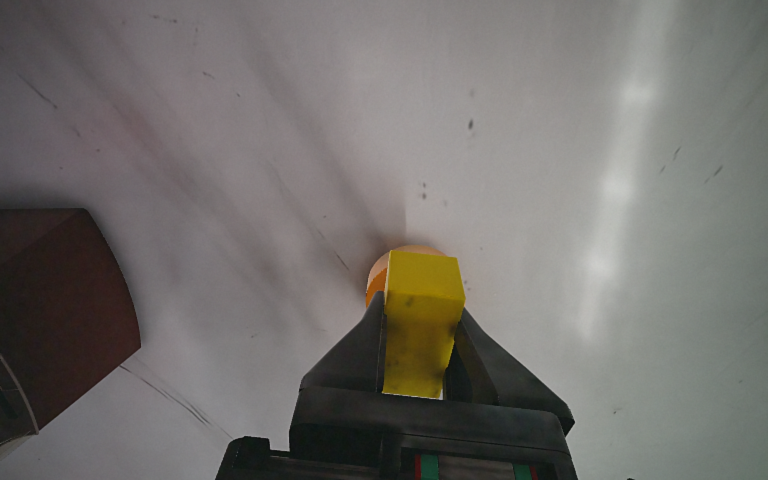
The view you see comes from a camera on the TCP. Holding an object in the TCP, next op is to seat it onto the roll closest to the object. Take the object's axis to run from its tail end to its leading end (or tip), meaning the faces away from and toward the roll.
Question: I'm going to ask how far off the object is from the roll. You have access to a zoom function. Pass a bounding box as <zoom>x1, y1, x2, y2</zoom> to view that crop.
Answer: <zoom>270, 170, 500, 400</zoom>
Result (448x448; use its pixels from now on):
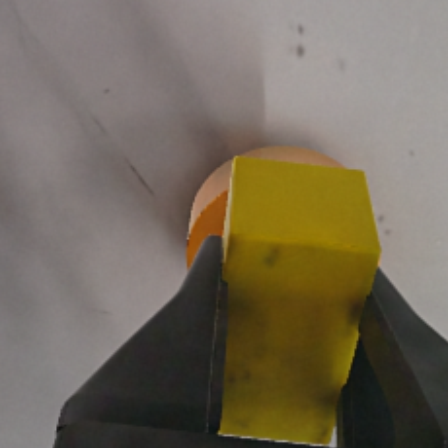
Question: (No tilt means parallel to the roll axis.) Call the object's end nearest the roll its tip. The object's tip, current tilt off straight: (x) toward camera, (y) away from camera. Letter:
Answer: x
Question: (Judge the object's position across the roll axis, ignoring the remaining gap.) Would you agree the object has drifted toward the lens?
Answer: Yes
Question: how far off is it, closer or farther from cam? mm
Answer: closer, 9.8 mm
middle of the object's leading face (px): [281, 261]
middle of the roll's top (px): [282, 259]
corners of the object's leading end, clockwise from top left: [233, 153], [365, 168], [321, 354], [208, 341]
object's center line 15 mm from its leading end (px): [282, 304]
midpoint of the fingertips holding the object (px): [283, 266]
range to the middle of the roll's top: 21.1 cm
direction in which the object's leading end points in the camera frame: [0.04, -0.50, 0.86]
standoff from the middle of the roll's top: 14.5 mm
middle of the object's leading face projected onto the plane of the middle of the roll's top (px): [279, 228]
